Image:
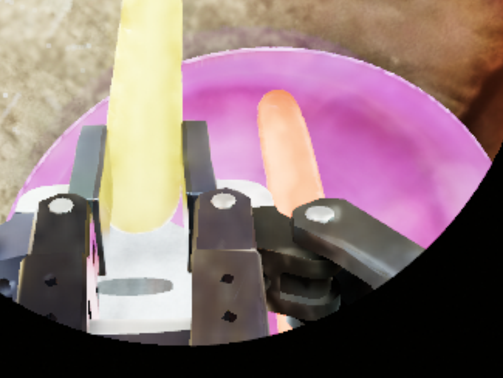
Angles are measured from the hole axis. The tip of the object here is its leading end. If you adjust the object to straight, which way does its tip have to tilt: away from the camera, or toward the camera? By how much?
Away from the camera, 2 degrees

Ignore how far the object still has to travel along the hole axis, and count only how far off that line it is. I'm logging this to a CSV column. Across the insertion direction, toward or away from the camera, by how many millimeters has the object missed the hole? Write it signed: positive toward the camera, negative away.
-10.0

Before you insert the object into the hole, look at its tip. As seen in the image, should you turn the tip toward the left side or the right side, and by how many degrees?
The left side, 4 degrees

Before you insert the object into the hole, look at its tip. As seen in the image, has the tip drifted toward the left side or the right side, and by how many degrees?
The right side, 4 degrees

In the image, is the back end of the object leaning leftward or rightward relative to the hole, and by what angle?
Leftward, 4°
